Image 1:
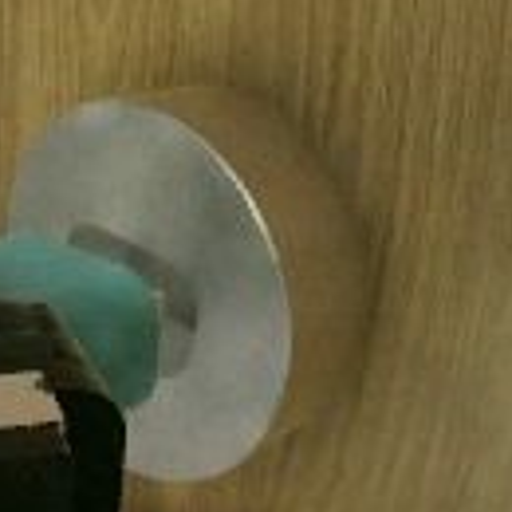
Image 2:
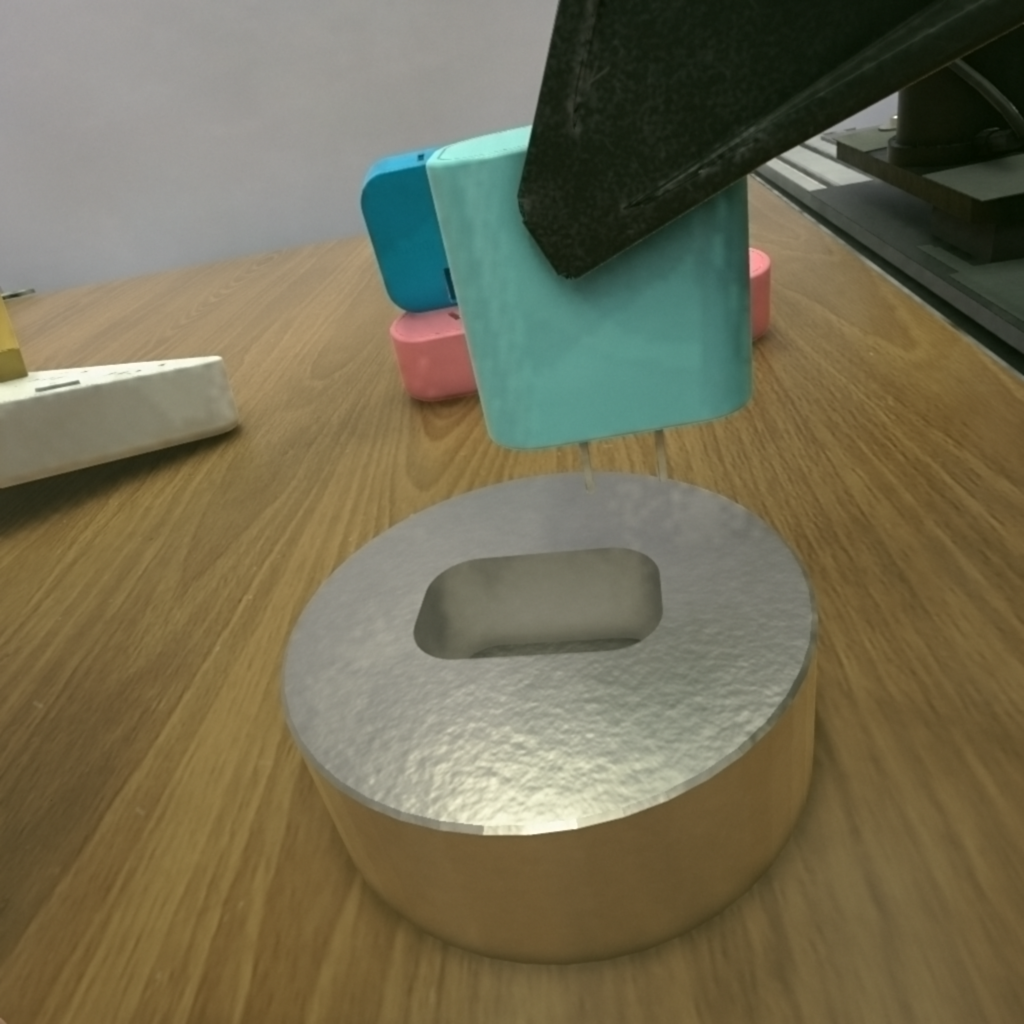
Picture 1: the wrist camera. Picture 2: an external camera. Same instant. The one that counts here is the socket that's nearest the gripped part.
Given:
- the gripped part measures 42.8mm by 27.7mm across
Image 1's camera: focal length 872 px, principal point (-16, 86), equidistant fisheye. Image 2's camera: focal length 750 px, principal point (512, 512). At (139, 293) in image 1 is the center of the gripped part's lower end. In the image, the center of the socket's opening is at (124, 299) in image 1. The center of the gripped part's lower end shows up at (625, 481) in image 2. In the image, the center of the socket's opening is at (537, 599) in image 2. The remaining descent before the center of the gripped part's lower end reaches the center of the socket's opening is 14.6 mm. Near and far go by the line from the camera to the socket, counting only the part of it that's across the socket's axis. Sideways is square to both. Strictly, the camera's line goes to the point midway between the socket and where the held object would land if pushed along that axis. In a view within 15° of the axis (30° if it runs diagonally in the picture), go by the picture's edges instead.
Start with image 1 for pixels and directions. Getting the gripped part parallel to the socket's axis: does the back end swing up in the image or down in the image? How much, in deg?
0°

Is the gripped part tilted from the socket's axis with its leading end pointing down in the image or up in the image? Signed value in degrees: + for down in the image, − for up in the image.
0

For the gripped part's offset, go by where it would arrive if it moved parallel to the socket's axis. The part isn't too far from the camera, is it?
No, it isn't.

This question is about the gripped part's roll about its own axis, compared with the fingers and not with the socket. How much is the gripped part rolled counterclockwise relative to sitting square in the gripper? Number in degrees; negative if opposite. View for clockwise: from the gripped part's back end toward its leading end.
1

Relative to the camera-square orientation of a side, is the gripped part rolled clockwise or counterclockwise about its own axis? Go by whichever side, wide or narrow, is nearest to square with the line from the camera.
Clockwise

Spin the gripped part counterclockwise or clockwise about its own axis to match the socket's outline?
Clockwise

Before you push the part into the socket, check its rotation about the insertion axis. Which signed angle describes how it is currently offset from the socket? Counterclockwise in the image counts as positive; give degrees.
+6°
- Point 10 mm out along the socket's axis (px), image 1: (92, 310)
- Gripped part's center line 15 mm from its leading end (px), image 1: (84, 314)
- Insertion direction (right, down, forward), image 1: [0.81, -0.11, 0.57]
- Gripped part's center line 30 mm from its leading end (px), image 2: (604, 319)
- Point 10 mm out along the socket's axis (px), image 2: (527, 554)
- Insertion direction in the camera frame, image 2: [0.18, 0.84, 0.51]
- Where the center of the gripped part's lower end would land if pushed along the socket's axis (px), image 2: (633, 548)
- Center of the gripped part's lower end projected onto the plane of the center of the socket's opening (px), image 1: (187, 275)
